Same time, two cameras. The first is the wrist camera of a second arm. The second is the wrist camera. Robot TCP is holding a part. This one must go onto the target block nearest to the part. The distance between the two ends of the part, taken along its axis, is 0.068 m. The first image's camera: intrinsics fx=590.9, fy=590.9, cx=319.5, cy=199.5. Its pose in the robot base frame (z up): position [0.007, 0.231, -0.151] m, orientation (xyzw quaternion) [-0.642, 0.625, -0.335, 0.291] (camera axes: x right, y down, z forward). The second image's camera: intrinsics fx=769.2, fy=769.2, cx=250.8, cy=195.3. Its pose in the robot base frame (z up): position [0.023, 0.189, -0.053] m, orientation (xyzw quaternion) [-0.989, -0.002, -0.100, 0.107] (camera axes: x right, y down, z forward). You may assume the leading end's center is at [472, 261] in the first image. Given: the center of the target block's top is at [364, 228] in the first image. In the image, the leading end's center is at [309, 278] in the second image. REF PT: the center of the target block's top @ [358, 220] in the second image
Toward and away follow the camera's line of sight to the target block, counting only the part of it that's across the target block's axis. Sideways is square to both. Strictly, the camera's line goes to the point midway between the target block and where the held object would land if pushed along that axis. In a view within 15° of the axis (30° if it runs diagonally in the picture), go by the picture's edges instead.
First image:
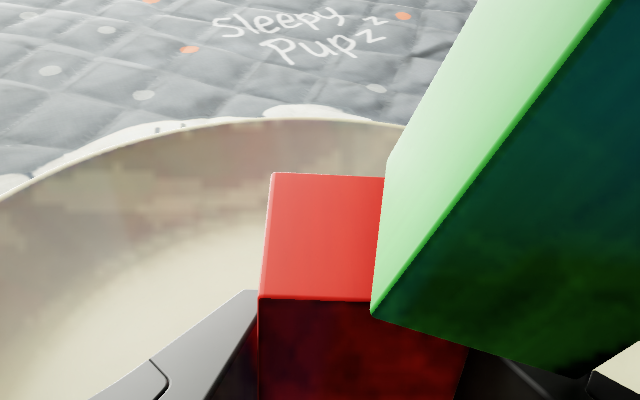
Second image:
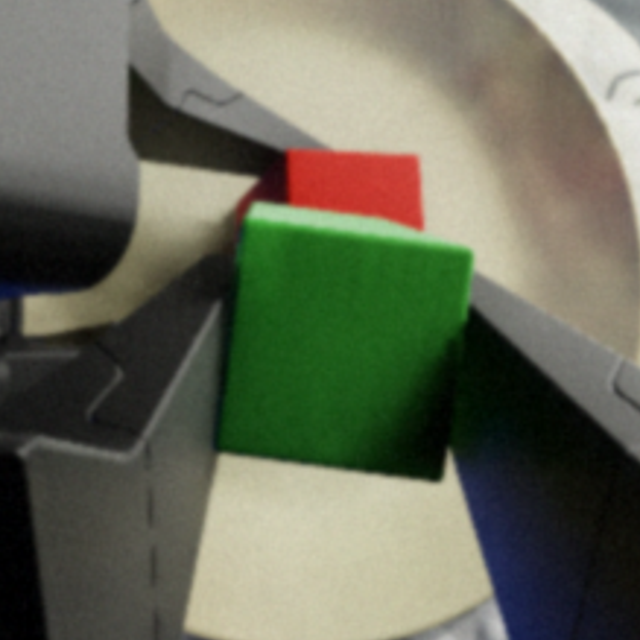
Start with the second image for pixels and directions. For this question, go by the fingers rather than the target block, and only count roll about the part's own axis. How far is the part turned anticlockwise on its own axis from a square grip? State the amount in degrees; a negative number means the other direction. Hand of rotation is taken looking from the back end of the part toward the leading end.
-6
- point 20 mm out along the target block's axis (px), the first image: [380, 119]
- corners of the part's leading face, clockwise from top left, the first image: [385, 159], [553, 217], [577, 383], [366, 319]

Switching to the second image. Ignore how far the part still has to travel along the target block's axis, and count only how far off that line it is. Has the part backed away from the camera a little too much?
No

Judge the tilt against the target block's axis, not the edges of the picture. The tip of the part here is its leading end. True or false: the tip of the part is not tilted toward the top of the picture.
False

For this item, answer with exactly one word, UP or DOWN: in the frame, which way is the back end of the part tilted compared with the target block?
DOWN
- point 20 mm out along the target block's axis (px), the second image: [391, 202]

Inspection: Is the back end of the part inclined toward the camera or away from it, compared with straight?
The back end is inclined 17° toward the camera.

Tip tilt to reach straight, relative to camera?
17° toward the camera.
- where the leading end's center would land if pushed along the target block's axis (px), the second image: [301, 281]
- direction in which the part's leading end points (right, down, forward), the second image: [0.02, -0.02, 1.00]
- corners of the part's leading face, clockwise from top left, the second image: [251, 201], [385, 218], [367, 354], [233, 336]
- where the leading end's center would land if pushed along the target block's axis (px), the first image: [463, 292]
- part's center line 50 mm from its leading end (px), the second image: [330, 323]

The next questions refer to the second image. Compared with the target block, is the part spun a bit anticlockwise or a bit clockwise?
clockwise

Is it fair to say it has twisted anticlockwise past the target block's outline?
No

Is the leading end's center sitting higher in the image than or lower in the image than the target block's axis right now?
lower

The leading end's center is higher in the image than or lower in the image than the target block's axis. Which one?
lower

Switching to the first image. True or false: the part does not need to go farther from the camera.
False

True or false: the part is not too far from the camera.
True
